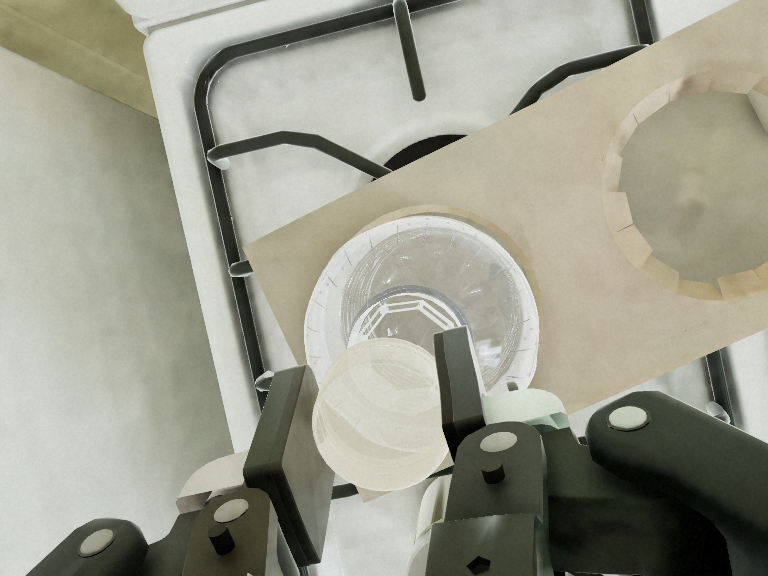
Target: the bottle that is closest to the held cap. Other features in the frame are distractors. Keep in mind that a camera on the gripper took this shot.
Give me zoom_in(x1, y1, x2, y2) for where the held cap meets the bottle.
zoom_in(200, 220, 520, 540)
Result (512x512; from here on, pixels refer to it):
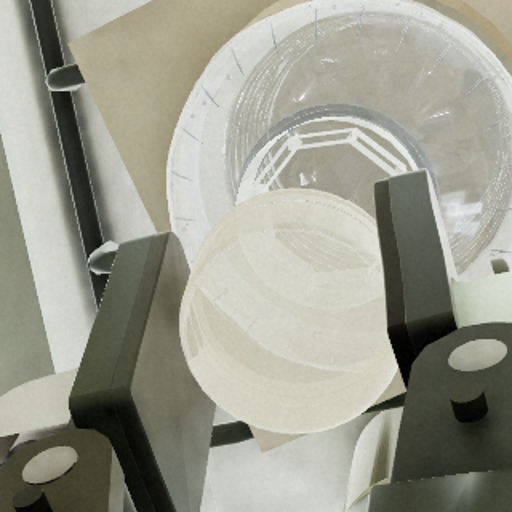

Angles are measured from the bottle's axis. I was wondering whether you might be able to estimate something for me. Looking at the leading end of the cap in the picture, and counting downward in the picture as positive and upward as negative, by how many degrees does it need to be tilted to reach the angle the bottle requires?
+10°

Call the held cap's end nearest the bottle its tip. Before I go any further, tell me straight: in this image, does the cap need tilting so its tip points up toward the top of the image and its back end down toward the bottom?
No

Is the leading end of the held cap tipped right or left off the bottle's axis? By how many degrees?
3° left

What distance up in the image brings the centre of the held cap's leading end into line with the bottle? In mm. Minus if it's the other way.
+10

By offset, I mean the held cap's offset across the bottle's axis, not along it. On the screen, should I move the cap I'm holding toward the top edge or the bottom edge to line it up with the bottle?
top

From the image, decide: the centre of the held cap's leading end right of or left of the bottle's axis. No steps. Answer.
Left

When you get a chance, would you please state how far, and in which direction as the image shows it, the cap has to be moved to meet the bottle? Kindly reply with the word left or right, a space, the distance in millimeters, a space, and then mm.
right 4 mm

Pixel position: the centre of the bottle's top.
(330, 214)

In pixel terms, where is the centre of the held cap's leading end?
(297, 292)

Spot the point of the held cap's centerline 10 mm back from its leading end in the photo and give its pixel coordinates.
(292, 322)

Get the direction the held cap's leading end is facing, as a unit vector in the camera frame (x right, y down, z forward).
[0.06, -0.21, 0.98]

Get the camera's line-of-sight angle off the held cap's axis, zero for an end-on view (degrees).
21

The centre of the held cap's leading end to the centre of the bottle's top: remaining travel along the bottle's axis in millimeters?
Can't tell exactly from nearly end-on: roughly 0 to 11 mm. A side view would settle it.

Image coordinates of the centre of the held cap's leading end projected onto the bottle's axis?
(327, 218)

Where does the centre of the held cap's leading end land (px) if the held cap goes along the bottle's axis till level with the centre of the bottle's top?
(301, 286)

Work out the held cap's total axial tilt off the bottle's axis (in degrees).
11
